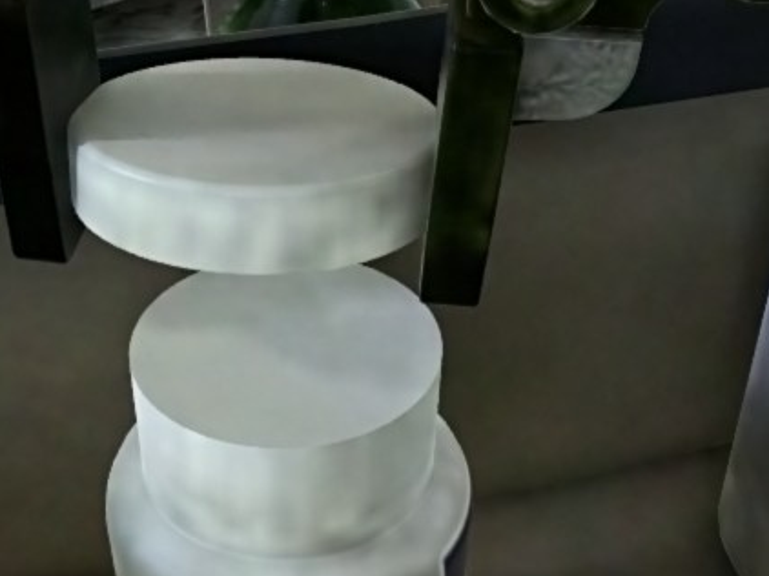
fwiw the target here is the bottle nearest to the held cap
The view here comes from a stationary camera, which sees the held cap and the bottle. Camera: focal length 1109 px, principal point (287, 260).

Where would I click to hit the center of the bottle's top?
(285, 339)

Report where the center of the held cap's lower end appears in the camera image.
(257, 190)

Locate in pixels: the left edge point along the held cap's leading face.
(73, 187)

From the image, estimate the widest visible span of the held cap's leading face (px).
367 px

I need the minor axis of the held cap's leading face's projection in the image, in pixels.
151 px

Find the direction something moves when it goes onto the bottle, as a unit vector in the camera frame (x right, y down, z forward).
[0.01, 0.83, 0.56]

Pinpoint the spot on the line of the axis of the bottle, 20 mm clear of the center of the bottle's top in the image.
(283, 209)

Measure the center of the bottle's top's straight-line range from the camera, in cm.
14.6 cm

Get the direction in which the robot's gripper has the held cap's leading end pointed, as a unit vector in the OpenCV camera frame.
[-0.03, 0.89, 0.46]

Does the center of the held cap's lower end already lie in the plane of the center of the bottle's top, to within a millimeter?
No

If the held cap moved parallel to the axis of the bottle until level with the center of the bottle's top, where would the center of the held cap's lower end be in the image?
(260, 300)

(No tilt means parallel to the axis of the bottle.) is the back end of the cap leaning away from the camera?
yes

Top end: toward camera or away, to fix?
toward

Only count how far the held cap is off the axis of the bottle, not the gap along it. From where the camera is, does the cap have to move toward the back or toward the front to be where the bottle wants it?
front

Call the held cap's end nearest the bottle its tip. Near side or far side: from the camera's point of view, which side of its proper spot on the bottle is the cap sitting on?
Far side

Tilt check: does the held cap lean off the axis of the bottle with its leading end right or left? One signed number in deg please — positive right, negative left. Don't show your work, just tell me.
-3
